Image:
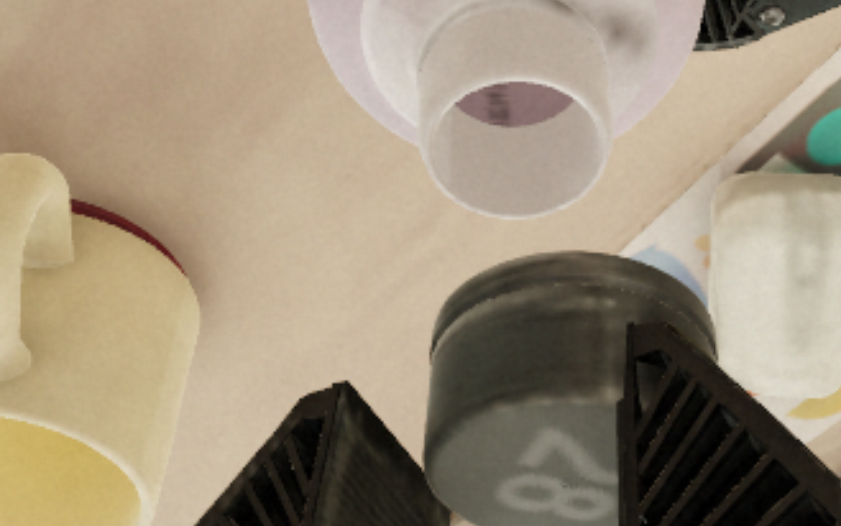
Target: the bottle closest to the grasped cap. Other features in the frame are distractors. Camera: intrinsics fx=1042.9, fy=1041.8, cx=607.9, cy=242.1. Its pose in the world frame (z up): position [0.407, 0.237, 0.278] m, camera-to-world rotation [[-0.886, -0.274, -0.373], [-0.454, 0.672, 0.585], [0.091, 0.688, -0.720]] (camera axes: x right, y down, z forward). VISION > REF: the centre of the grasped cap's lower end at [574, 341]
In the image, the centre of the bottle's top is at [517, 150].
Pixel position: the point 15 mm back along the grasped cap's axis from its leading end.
[572, 462]

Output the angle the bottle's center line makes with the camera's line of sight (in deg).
39°

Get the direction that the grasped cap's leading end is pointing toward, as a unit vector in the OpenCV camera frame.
[-0.01, -0.74, 0.67]

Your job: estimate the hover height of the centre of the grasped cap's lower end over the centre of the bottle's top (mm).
31.0 mm

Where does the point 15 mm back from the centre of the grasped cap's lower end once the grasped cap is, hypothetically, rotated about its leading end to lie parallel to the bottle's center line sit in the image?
[585, 456]

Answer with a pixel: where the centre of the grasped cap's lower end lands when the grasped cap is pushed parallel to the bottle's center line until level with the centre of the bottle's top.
[558, 161]

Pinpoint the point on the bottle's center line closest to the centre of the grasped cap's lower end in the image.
[525, 331]

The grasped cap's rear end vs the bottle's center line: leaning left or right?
left

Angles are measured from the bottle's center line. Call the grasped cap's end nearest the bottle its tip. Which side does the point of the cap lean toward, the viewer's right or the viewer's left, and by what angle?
The viewer's right, 5°

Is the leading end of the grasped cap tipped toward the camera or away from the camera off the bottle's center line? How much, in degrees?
toward, 4°

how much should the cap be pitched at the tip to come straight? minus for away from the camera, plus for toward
-4°

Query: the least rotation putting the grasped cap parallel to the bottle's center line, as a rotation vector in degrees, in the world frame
[6, -3, 0]

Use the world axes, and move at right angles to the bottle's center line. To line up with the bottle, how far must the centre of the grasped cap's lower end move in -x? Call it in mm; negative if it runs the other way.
-5.7

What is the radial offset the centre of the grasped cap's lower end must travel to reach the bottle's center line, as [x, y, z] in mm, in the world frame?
[5.7, 0.4, 0.0]

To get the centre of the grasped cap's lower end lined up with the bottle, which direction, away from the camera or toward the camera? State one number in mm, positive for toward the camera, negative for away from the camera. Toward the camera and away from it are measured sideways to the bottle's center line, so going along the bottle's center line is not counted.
2.3
